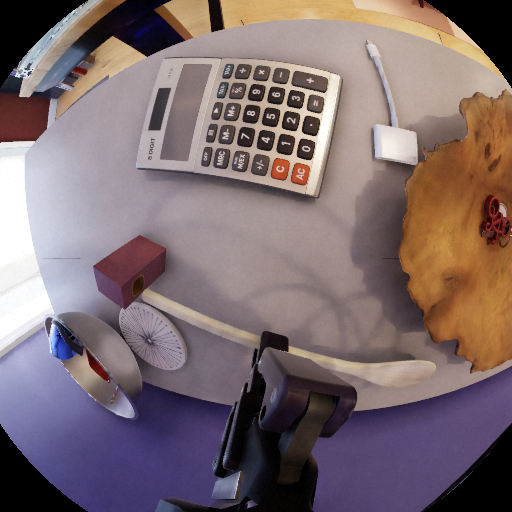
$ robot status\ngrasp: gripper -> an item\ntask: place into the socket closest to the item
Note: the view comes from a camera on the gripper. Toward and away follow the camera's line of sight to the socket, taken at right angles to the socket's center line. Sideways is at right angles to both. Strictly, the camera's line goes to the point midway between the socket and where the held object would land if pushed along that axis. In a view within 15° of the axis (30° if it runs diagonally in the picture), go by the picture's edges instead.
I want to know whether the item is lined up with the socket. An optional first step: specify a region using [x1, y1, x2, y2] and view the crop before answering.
[90, 230, 190, 330]
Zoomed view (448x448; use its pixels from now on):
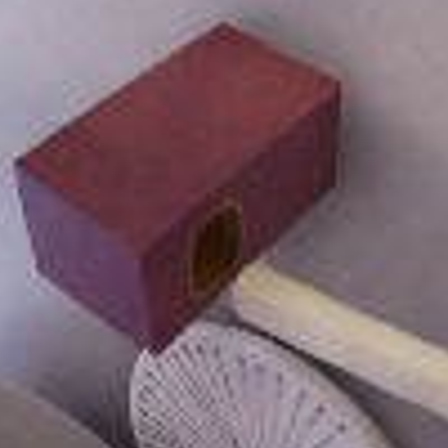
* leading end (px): (243, 288)
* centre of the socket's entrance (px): (216, 249)
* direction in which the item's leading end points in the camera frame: [-0.94, -0.33, 0.01]
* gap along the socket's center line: 6.6 mm
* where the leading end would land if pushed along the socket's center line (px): (217, 271)
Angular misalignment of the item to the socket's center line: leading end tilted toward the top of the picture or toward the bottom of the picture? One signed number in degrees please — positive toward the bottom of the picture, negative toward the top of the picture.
5.0
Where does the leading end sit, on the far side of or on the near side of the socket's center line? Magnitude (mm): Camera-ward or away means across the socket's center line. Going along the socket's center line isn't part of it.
far side, 4.6 mm
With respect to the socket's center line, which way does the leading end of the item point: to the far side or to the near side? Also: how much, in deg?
near side, 1.0°
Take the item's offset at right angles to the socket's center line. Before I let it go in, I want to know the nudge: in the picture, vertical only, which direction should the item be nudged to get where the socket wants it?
Up
